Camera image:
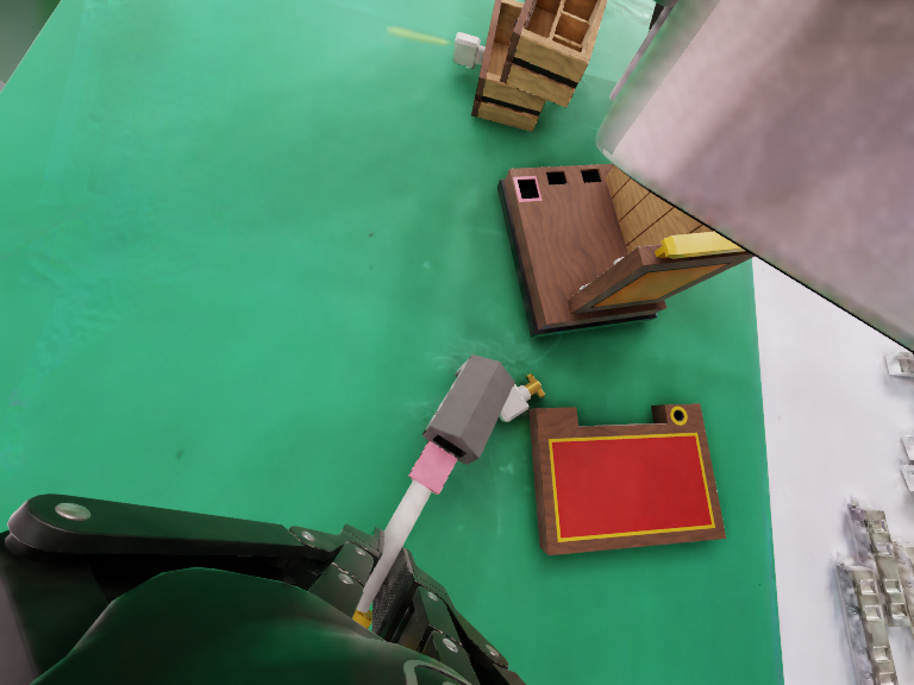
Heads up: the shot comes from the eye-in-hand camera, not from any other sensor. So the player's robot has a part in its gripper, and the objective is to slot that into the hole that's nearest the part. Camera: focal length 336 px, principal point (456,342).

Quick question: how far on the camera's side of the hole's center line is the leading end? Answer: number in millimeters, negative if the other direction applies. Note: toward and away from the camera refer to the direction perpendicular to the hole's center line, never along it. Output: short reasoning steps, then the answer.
Leading end at (442,450), hole at (449,446)
Gap along the axis ≈ 3.7 mm
Pushed straight in, it lands at (445,443)
Its miss has a component of 0.5 px nearer to the camera
Scale that way ≈ 0.72 px/mm
Offset = 0.5 / 0.72 = 0.7 mm
=> 0.7

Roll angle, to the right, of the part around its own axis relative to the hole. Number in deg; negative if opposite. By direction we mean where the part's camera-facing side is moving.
-4

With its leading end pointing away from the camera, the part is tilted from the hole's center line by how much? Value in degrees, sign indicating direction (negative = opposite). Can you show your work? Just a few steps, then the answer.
If it were straight, the part would be seen about 71° from end-on
It's seen about 81° from end-on
Its back end leans 81 - 71 = 10° further from the camera, so its leading end points nearer to the camera
=> -10
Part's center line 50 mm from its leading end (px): (382,557)
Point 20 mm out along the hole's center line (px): (429,484)
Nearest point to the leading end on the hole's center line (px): (445,453)
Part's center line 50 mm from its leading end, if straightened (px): (382,559)
